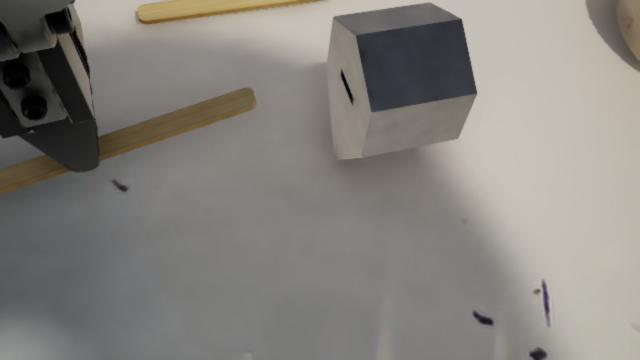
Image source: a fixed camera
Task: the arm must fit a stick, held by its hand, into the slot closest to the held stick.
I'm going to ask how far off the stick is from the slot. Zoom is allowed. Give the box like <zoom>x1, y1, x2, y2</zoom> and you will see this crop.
<zoom>130, 0, 380, 250</zoom>
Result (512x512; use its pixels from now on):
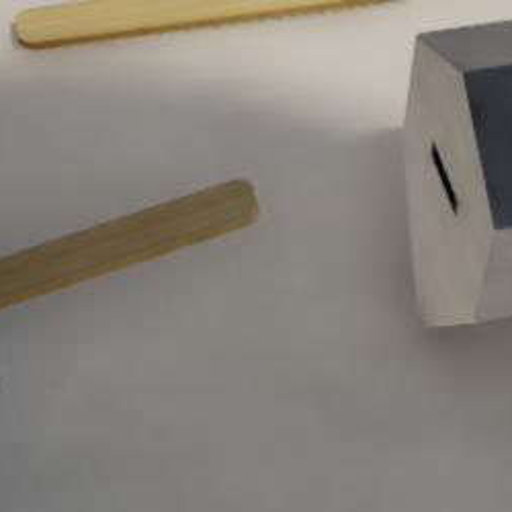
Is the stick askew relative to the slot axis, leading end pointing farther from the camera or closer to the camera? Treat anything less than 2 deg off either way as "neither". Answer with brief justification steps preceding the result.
If it were straight, the stick would be seen about 81° from end-on
It's seen about 93° from end-on
Its rear end leans 93 - 81 = 12° farther from the camera, so its leading end points closer to the camera
Final answer: Closer
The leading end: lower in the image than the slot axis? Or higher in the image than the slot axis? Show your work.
Leading end at (256, 197), slot at (444, 178)
Gap along the axis ≈ 25.1 mm
Pushed straight in, it lands at (435, 167)
Its miss has a component of 12.1 px up in the image
Scale that way ≈ 7.41 px/mm
Offset = 12.1 / 7.41 = 1.6 mm
Final answer: Higher
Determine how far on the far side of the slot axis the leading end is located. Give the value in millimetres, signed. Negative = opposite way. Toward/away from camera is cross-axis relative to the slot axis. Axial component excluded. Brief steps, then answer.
Leading end at (256, 197), slot at (444, 178)
Gap along the axis ≈ 25.1 mm
Pushed straight in, it lands at (435, 167)
Its miss has a component of 7.5 px farther from the camera
Scale that way ≈ 2.02 px/mm
Offset = 7.5 / 2.02 = 3.7 mm
Final answer: 3.7
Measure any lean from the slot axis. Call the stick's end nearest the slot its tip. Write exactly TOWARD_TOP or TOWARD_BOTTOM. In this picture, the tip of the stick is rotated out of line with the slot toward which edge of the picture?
TOWARD_TOP
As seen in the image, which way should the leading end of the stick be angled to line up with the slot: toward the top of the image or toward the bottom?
bottom
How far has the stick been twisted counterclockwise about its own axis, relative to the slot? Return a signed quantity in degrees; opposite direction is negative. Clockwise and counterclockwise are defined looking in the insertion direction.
15
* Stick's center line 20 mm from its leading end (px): (113, 245)
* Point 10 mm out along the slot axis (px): (373, 190)
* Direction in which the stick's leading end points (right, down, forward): [0.95, -0.32, 0.01]
